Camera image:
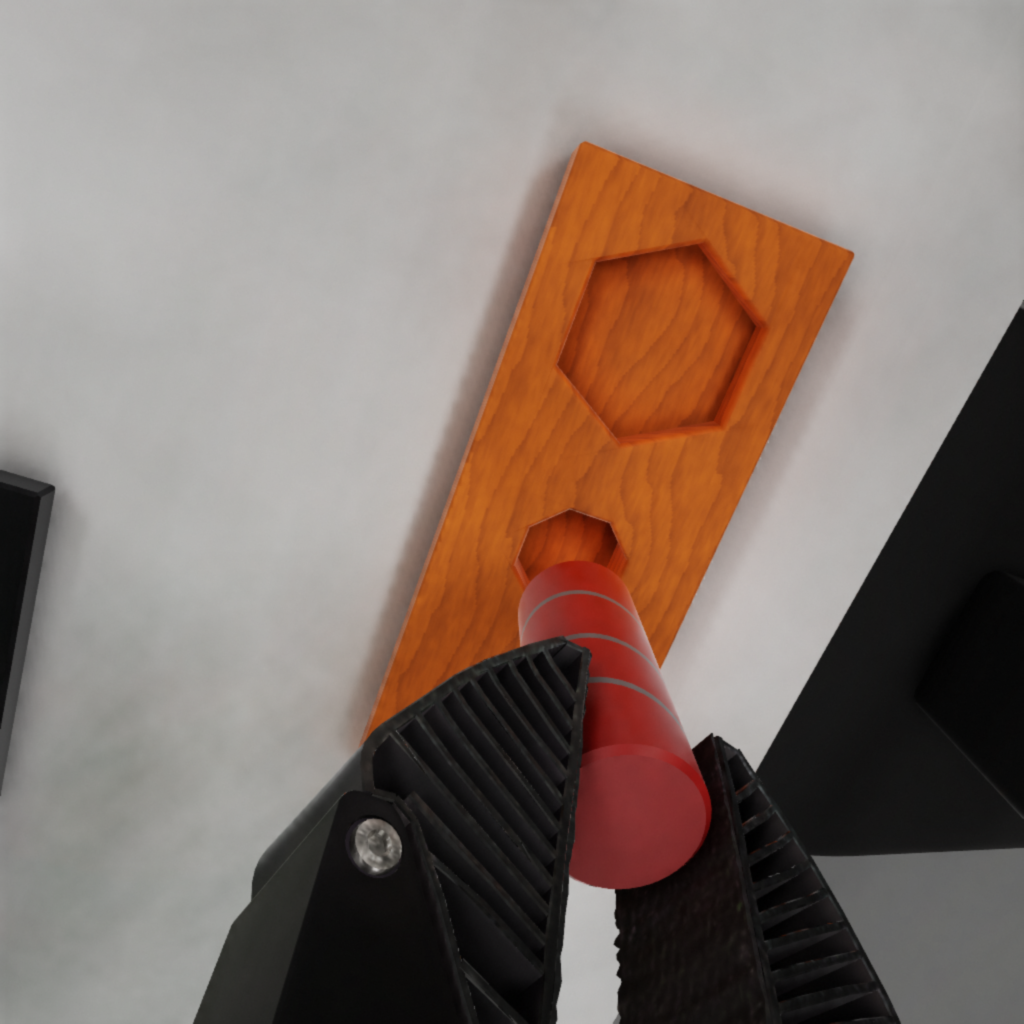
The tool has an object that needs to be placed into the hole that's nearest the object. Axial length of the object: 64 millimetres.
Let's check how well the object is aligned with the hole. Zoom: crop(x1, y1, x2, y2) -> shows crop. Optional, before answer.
crop(320, 450, 760, 890)
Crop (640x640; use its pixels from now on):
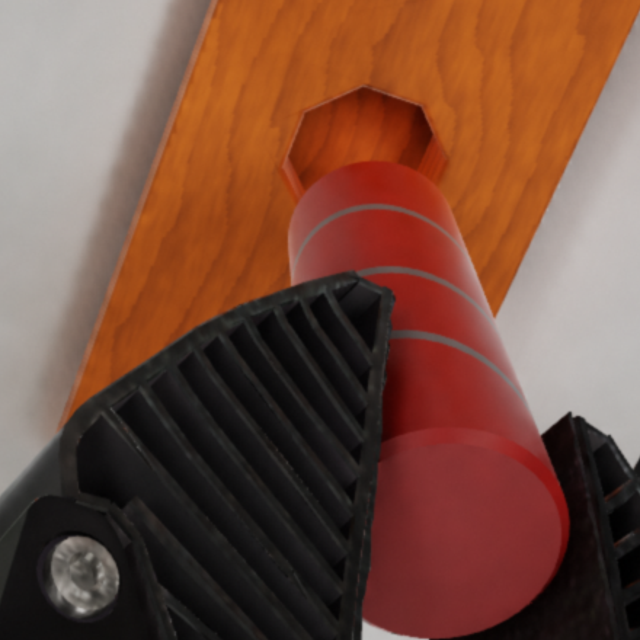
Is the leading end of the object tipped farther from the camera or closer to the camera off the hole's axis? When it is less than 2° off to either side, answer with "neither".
neither
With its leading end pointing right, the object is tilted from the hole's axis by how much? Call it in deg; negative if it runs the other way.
0.7
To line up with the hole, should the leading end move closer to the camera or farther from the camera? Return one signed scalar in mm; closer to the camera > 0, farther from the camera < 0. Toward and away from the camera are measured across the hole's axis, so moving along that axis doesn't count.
-2
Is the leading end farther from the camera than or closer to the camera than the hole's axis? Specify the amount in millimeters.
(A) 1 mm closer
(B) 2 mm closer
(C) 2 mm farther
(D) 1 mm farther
B
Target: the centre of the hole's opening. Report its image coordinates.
(365, 166)
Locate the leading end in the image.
(371, 235)
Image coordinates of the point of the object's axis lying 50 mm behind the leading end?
(420, 450)
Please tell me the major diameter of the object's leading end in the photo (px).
167 px
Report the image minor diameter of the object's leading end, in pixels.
149 px
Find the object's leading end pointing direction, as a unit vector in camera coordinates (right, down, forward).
[-0.03, -0.33, 0.94]
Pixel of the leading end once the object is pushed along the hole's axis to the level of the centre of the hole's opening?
(351, 158)
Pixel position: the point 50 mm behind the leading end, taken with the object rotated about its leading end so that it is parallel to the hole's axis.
(424, 439)
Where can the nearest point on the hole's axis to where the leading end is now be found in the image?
(387, 243)
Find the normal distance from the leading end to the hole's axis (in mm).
3 mm
